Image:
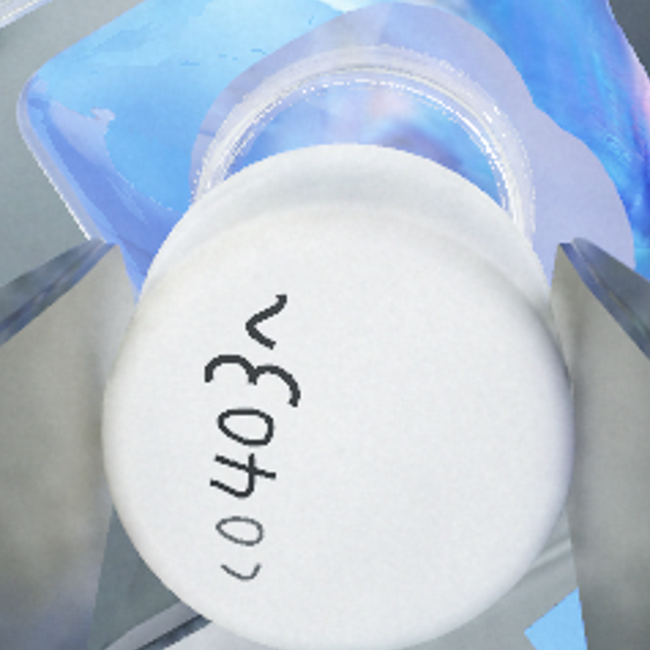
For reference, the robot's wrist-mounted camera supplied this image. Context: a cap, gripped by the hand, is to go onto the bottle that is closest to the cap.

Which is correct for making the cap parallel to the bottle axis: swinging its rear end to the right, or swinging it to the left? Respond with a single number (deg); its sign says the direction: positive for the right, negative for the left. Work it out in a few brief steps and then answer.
Leading end at (348, 351)
20 mm back along its center line: (343, 425)
If it were straight, that would be at (345, 401)
The difference has a component of 2.7 px to the left
At about 11.99 px/mm, that's 2.7 / 11.99 = 0.2 mm
Its rear end leans asin(0.2 / 20) = 1° that way, so its leading end points to the right
=> 1
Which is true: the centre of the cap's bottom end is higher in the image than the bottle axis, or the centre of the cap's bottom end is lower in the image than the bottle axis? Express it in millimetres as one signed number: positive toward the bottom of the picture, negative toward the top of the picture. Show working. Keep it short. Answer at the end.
Leading end at (348, 351), bottle at (356, 240)
Gap along the axis ≈ 6.0 mm
Pushed straight on, it lands at (349, 338)
Its miss has a component of 97.6 px toward the bottom of the picture
Scale that way ≈ 9.87 px/mm
Offset = 97.6 / 9.87 = 9.9 mm
=> 9.9
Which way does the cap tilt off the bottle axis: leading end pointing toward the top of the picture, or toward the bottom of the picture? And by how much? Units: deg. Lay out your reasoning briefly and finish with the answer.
Leading end at (348, 351)
20 mm back along its center line: (343, 425)
If it were straight, that would be at (345, 401)
The difference has a component of 24.2 px toward the bottom of the picture
At about 11.58 px/mm, that's 24.2 / 11.58 = 2.1 mm
Its rear end leans asin(2.1 / 20) = 6° that way, so its leading end points toward the top of the picture
=> 6° up
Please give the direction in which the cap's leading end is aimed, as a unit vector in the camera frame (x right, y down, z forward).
[-0.05, -0.30, 0.95]
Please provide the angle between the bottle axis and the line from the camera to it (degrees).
8
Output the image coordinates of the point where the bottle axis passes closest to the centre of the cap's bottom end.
(355, 249)
